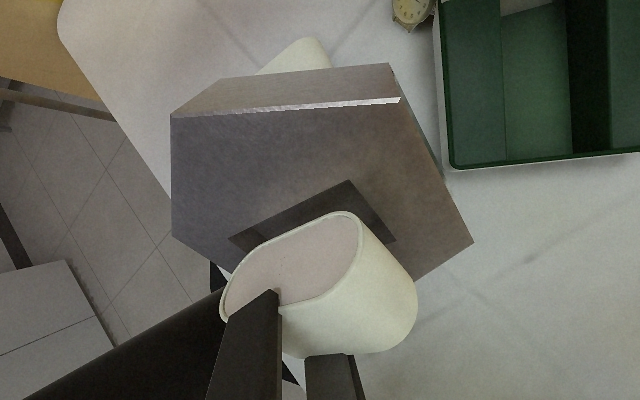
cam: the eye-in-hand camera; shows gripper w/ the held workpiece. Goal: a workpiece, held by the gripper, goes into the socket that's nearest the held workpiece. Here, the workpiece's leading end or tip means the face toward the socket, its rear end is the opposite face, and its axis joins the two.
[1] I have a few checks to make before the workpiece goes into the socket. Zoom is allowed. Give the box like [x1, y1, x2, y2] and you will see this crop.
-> [150, 10, 540, 400]
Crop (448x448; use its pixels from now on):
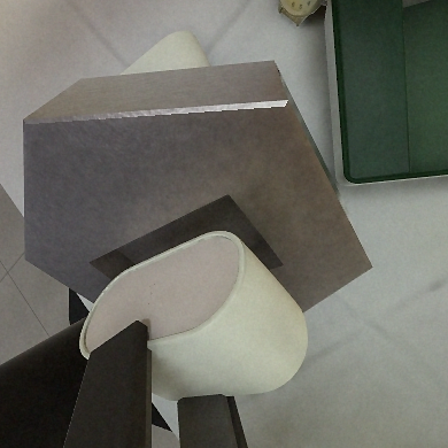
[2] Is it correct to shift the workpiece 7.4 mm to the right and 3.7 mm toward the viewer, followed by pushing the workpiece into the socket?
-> No. That move goes the wrong way. Move the workpiece 7.4 mm to the left and 3.7 mm toward the viewer. Then guide it straight in.
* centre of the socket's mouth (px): (180, 264)
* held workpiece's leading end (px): (194, 279)
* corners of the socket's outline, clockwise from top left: (87, 262), (228, 193), (285, 265), (150, 307)
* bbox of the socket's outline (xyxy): [87, 193, 285, 307]
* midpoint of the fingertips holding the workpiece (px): (166, 371)
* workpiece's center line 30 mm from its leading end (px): (183, 349)
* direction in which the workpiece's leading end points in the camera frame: [0.13, -0.66, 0.74]
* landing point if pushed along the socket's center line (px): (195, 272)
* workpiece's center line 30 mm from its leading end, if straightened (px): (184, 349)
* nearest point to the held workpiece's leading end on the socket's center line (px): (178, 271)
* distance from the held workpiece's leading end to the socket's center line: 8.3 mm
